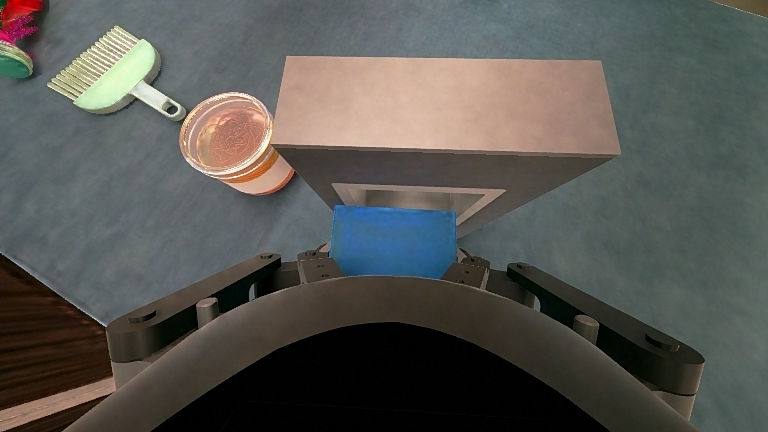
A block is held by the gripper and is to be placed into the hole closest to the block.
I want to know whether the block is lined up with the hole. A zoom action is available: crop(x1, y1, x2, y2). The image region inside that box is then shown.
crop(210, 20, 530, 340)
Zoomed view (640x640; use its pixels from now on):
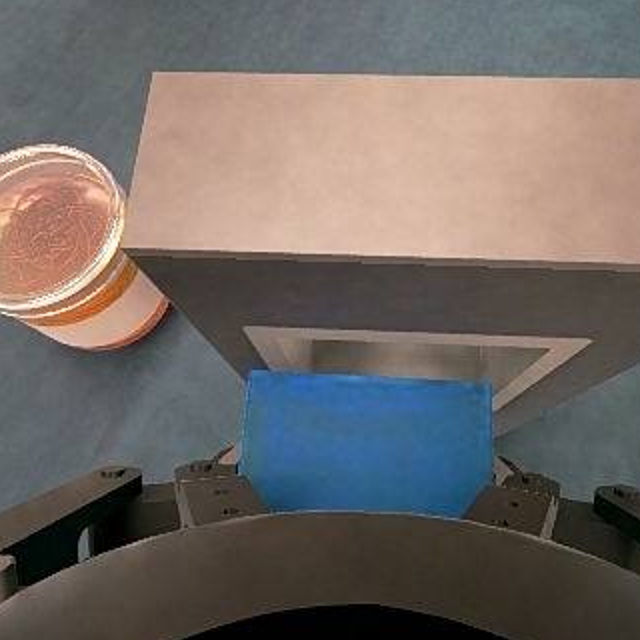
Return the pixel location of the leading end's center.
[367, 404]
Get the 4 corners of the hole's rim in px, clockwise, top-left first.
[275, 337], [552, 348], [481, 407], [307, 399]
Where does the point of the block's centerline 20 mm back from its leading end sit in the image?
[364, 466]
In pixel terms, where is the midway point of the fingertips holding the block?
[364, 467]
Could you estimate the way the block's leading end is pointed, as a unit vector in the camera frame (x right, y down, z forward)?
[0.06, -0.96, 0.26]
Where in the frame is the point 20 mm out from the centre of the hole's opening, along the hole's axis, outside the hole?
[399, 443]
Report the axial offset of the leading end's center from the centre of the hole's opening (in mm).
7.2
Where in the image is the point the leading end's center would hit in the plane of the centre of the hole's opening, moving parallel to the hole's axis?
[368, 382]
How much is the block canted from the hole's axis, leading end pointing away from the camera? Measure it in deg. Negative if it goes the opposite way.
1
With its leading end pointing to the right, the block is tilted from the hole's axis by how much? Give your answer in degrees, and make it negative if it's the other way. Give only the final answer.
0
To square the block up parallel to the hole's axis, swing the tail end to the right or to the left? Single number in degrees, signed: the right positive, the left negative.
0
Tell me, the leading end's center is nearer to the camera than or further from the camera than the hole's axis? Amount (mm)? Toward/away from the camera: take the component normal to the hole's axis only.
Hard to tell from this view: somewhere between 2.0 mm further and 12.0 mm further. I'd look again from closer, or from another side.
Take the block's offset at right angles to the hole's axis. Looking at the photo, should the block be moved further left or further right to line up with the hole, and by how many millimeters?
Further right, 10.4 mm
